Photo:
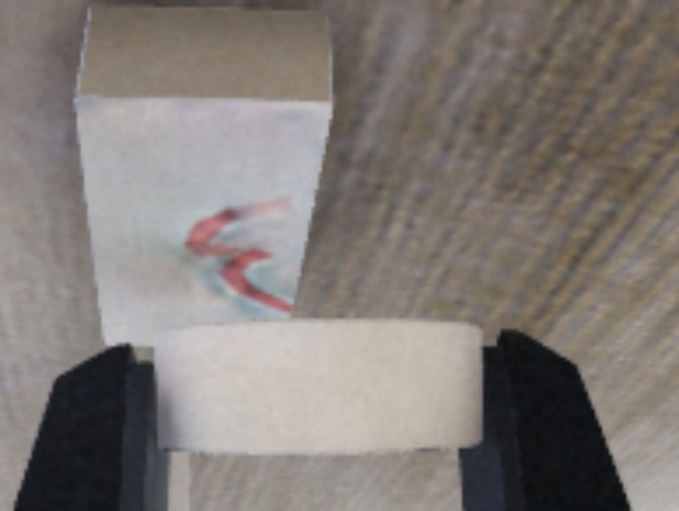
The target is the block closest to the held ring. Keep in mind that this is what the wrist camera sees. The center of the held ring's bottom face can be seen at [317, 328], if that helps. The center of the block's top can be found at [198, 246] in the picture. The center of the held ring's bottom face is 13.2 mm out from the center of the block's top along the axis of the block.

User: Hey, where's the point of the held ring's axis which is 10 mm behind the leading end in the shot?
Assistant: [318, 406]
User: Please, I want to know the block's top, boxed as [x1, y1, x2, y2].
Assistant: [71, 96, 335, 351]
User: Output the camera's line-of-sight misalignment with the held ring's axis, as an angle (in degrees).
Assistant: 87
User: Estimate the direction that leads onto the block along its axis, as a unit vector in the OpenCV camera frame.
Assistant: [-0.03, -0.92, 0.40]
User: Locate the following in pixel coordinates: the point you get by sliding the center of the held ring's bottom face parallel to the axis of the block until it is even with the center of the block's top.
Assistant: [315, 242]
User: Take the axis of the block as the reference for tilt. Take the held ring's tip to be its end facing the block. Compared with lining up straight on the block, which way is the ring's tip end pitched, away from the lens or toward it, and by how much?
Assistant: Toward the lens, 25°
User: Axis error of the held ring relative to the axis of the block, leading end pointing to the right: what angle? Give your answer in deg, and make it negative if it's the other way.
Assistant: -1
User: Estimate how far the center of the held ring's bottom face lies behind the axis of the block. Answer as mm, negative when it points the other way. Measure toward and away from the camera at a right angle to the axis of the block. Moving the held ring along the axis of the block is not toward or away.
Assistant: -0.9
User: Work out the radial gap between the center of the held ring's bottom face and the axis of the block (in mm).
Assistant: 15.7
